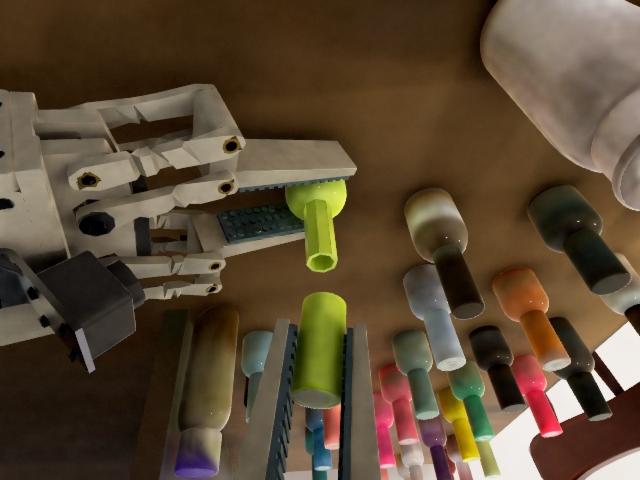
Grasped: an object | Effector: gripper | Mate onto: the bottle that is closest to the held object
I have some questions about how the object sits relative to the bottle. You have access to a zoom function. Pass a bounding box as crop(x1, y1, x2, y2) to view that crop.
crop(210, 240, 410, 440)
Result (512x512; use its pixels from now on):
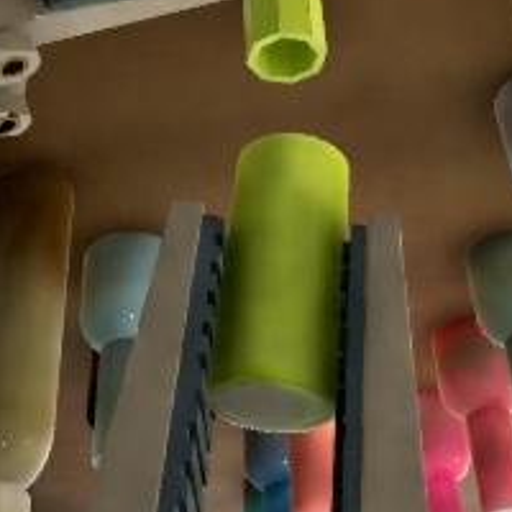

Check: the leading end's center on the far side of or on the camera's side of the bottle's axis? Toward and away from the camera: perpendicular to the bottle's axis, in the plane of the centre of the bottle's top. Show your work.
Leading end at (293, 164), bottle at (286, 58)
Gap along the axis ≈ 18.0 mm
Pushed straight on, it lands at (285, 72)
Its miss has a component of 13.6 px away from the camera
Scale that way ≈ 4.02 px/mm
Offset = 13.6 / 4.02 = 3.4 mm
Answer: Far side

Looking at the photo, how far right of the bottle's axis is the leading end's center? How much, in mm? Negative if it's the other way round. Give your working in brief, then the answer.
Leading end at (293, 164), bottle at (286, 58)
Gap along the axis ≈ 18.0 mm
Pushed straight on, it lands at (285, 72)
Its miss has a component of 2.9 px left
Scale that way ≈ 6.22 px/mm
Offset = 2.9 / 6.22 = 0.5 mm
Answer: -0.5

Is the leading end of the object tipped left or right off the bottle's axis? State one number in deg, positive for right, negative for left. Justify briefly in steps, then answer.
Leading end at (293, 164)
30 mm back along its center line: (276, 356)
If it were straight, that would be at (311, 357)
The difference has a component of 34.9 px left
At about 7.75 px/mm, that's 34.9 / 7.75 = 4.5 mm
Its rear end leans asin(4.5 / 30) = 9° that way, so its leading end points right
Answer: +9

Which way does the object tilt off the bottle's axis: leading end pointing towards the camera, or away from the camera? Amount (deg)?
Away, 1 deg

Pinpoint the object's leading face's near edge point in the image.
(290, 130)

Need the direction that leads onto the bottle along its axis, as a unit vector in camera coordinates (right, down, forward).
[-0.07, -0.72, 0.69]

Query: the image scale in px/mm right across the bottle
6.3

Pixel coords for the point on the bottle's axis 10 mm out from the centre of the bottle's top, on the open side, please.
(291, 107)

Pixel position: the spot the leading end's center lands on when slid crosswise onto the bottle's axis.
(295, 150)
